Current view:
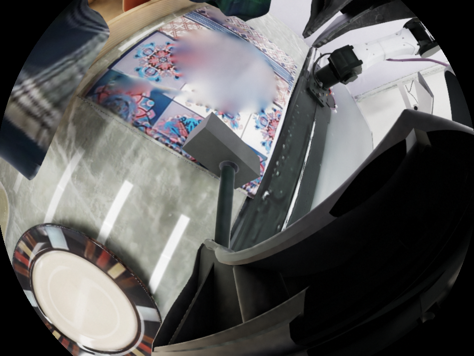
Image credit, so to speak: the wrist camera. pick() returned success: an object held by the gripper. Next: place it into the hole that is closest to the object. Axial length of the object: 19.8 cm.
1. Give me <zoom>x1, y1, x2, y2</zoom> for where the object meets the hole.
<zoom>180, 140, 280, 240</zoom>
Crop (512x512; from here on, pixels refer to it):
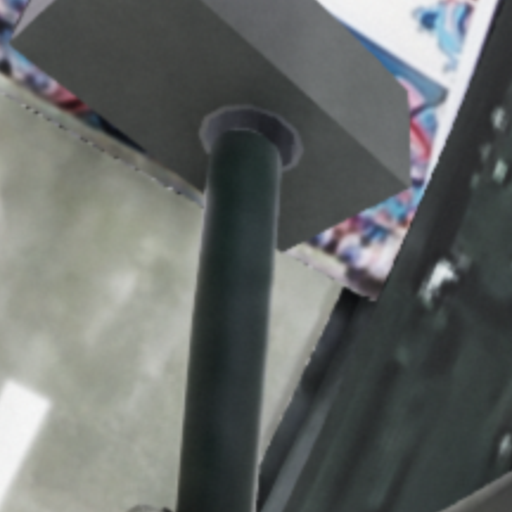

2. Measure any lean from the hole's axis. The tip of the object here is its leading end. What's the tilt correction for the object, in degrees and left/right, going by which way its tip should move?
2° right

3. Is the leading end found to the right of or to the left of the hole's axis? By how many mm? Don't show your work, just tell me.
left, 1 mm

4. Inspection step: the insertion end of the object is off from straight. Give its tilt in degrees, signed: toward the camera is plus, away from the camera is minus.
-8°

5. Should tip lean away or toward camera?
toward

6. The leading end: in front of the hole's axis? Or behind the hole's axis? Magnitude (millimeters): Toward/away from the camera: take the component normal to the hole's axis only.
0 mm

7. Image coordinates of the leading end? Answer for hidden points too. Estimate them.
[247, 144]

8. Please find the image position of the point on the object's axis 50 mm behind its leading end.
[227, 359]

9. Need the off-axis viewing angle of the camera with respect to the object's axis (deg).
37°

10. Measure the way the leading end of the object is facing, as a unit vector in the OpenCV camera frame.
[0.02, -0.65, 0.76]

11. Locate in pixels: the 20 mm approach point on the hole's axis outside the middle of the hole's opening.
[238, 223]

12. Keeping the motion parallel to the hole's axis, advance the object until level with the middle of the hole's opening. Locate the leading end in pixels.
[248, 139]

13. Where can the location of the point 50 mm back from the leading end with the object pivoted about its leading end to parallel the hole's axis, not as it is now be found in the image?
[210, 383]
